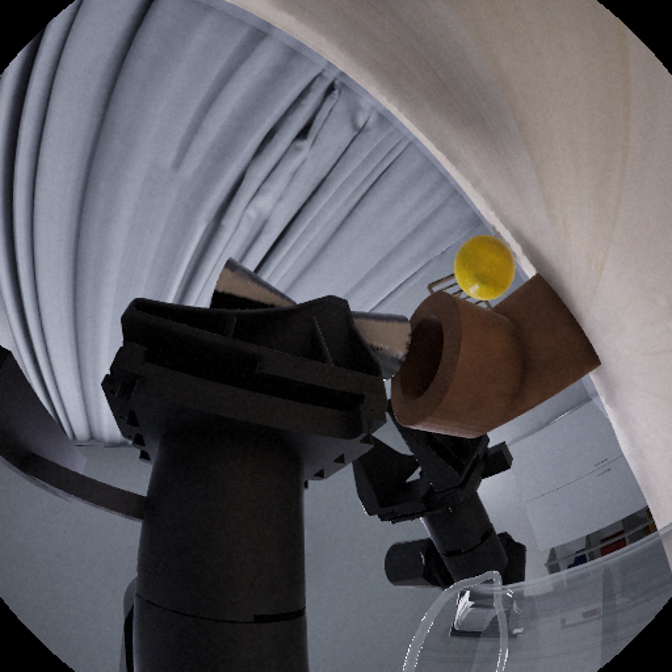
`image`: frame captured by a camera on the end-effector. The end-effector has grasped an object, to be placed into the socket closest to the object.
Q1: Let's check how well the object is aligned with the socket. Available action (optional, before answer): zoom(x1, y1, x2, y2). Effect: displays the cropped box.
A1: zoom(70, 140, 460, 530)
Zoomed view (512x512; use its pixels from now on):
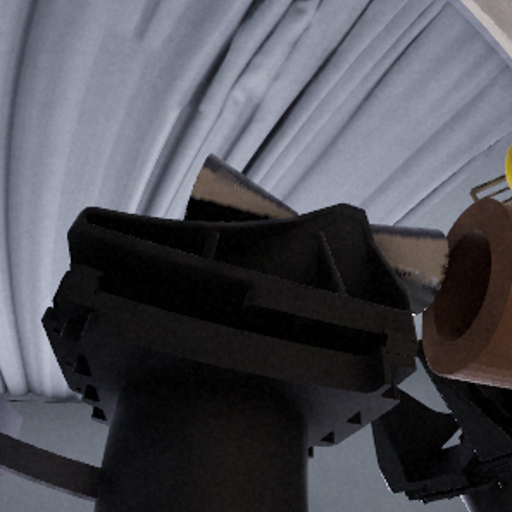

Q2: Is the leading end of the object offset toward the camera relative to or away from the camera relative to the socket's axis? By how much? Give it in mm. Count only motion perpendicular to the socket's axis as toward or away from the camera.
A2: 29.2 mm away

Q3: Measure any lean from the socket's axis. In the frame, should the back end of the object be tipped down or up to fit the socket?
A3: down

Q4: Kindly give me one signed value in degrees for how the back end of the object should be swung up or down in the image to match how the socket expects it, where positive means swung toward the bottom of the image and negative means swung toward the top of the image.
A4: +2°

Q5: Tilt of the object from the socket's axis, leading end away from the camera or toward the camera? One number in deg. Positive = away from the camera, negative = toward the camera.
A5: 9

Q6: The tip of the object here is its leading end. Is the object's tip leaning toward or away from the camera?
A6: It's leaning away from the camera.
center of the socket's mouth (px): (459, 285)
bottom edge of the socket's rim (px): (442, 339)
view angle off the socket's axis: 65 degrees
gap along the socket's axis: 8.2 mm
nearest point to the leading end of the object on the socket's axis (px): (443, 280)
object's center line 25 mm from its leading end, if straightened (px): (376, 258)
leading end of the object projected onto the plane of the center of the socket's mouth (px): (437, 276)
